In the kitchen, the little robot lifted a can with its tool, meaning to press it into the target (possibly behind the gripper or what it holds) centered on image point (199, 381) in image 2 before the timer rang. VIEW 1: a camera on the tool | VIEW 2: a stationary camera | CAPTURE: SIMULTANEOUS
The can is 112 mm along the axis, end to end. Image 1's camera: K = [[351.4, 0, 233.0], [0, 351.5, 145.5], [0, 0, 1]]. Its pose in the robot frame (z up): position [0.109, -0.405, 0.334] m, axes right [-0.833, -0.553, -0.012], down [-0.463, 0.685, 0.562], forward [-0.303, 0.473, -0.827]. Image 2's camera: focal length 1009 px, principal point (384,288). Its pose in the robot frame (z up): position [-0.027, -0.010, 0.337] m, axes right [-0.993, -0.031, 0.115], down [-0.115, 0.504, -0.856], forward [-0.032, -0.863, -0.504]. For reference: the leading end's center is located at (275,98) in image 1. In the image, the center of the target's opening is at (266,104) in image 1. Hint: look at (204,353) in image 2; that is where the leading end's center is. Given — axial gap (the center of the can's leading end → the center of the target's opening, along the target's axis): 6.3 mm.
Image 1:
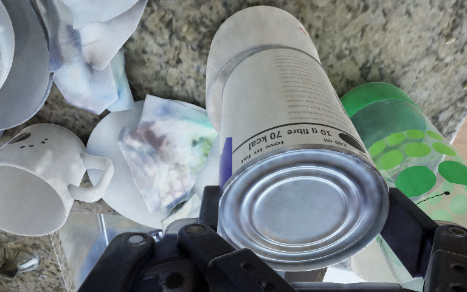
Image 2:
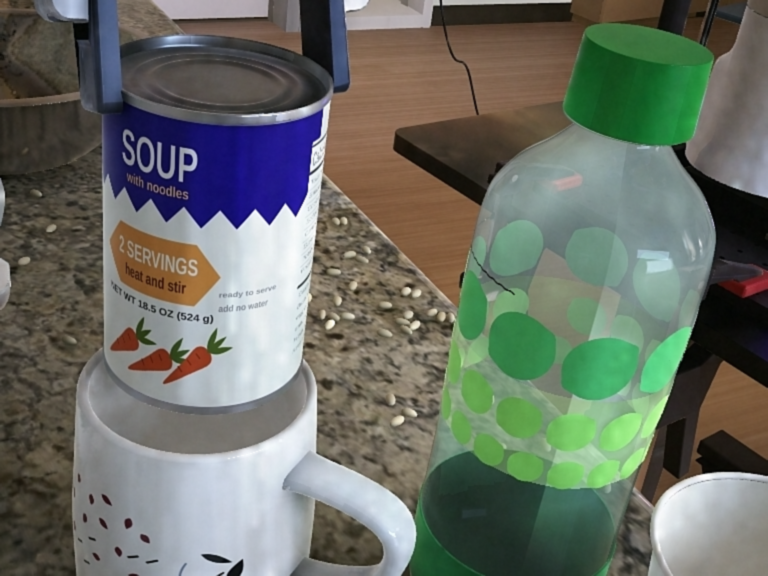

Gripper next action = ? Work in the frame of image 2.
Shift the can 9.4 mm towards the camera. Then slide it straight in.
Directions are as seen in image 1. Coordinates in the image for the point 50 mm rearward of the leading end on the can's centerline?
(284,138)
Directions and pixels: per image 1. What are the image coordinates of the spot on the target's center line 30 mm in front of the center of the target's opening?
(270,126)
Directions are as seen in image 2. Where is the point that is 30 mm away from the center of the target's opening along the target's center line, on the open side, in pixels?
(201,314)
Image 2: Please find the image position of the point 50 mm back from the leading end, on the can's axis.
(210,239)
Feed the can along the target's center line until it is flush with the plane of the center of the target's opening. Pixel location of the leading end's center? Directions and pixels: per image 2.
(204,367)
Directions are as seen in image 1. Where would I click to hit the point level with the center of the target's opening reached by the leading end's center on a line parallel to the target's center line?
(275,94)
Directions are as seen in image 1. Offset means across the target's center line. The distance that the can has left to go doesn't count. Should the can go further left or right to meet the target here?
left
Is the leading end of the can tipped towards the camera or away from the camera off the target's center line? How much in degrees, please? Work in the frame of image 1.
towards, 1°
